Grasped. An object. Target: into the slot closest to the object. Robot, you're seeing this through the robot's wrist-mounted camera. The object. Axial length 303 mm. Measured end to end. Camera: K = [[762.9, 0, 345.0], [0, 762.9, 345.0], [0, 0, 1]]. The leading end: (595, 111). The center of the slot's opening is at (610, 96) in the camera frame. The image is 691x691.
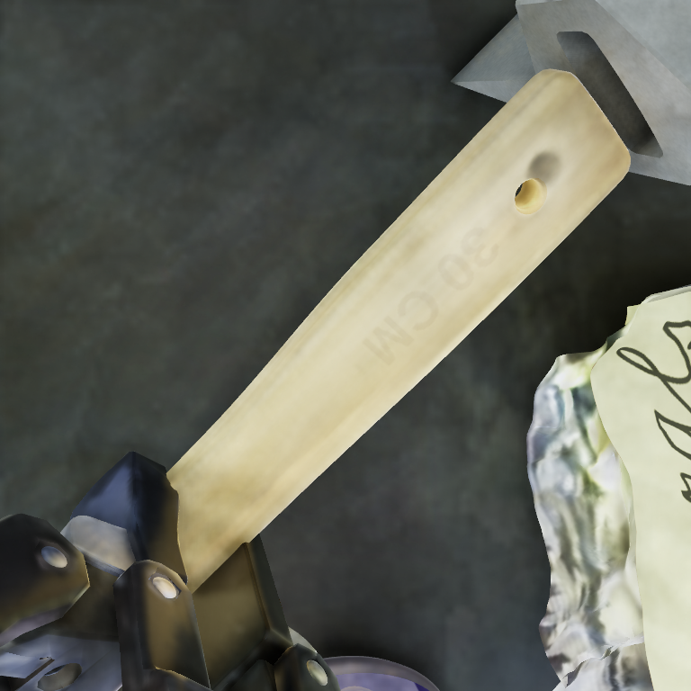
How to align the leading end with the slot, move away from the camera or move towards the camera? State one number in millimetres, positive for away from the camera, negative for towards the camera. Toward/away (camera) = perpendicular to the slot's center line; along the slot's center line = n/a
-1.5

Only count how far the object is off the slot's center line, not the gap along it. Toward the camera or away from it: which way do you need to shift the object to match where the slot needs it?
Toward

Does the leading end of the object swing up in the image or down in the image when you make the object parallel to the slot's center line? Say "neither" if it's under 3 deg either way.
neither

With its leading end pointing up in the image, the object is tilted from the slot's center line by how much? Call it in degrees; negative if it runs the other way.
0.6

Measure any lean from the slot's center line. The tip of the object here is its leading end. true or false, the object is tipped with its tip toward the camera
true

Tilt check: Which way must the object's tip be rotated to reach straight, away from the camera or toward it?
The tip must be rotated 4.4° away from the camera.
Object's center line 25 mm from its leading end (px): (496, 211)
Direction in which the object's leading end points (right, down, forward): [0.70, -0.71, -0.11]
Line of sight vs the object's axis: 72.4 deg
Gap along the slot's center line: 3.1 mm
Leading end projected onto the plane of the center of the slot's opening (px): (607, 98)
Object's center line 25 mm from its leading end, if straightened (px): (496, 209)
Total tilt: 4.5 deg
